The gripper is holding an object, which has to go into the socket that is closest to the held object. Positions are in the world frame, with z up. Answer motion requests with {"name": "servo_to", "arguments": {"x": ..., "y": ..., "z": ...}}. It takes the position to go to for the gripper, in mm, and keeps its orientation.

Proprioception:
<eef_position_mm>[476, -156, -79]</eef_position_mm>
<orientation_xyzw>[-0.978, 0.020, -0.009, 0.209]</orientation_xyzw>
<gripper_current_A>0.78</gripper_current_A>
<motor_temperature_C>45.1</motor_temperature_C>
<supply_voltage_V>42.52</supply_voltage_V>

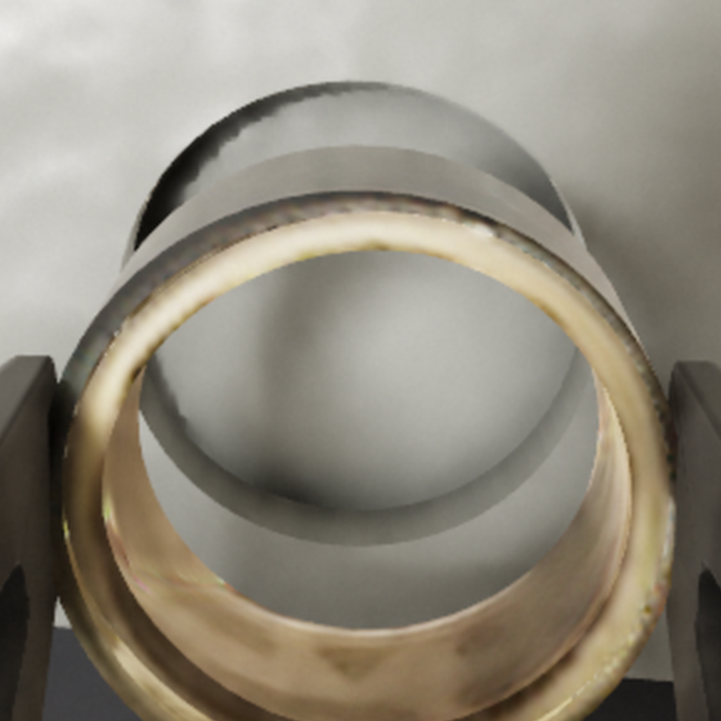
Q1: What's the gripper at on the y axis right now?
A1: -156

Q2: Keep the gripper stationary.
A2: {"name": "servo_to", "arguments": {"x": 476, "y": -156, "z": -79}}
